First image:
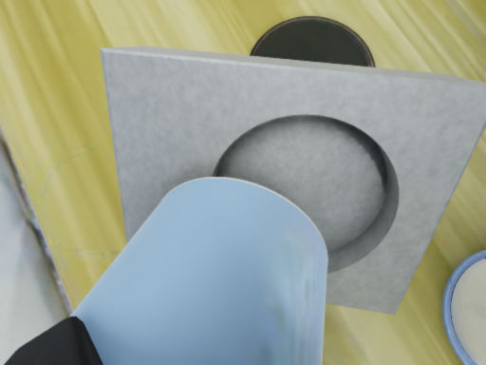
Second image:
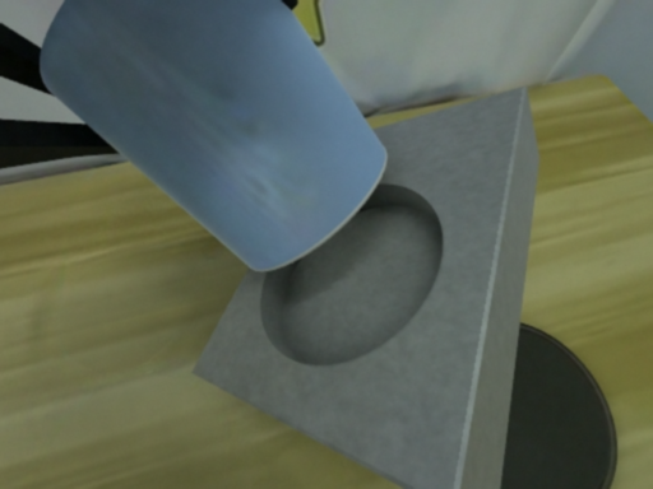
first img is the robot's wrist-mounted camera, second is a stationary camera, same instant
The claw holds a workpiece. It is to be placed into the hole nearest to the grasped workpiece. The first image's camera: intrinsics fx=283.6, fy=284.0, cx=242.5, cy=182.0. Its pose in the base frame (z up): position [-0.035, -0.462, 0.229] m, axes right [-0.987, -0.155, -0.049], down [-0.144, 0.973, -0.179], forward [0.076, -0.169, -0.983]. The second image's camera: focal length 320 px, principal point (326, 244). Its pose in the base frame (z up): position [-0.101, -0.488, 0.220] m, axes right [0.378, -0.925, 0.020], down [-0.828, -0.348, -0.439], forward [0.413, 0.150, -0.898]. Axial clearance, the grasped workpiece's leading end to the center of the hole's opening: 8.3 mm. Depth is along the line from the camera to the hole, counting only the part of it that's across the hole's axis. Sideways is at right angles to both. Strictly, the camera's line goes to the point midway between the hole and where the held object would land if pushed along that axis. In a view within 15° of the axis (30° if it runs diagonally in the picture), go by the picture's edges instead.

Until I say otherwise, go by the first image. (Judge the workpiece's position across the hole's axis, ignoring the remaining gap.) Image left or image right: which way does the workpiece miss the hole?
Image left

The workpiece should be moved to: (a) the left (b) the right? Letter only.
b

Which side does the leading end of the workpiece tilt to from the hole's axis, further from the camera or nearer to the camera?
nearer

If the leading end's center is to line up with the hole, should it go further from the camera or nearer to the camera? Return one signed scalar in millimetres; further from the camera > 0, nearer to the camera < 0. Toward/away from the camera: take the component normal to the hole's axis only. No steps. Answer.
-20.7
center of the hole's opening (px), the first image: (299, 206)
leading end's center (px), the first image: (236, 248)
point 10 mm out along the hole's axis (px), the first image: (300, 219)
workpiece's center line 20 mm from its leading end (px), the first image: (222, 285)
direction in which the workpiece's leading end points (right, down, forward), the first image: [0.27, -0.56, 0.78]
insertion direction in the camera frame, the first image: [0.13, -0.45, 0.88]
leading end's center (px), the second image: (312, 203)
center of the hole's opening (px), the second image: (339, 261)
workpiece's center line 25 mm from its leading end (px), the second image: (275, 162)
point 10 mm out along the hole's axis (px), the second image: (325, 247)
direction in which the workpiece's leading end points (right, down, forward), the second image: [0.61, 0.65, 0.45]
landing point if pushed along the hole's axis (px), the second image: (322, 215)
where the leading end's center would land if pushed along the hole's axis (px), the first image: (239, 237)
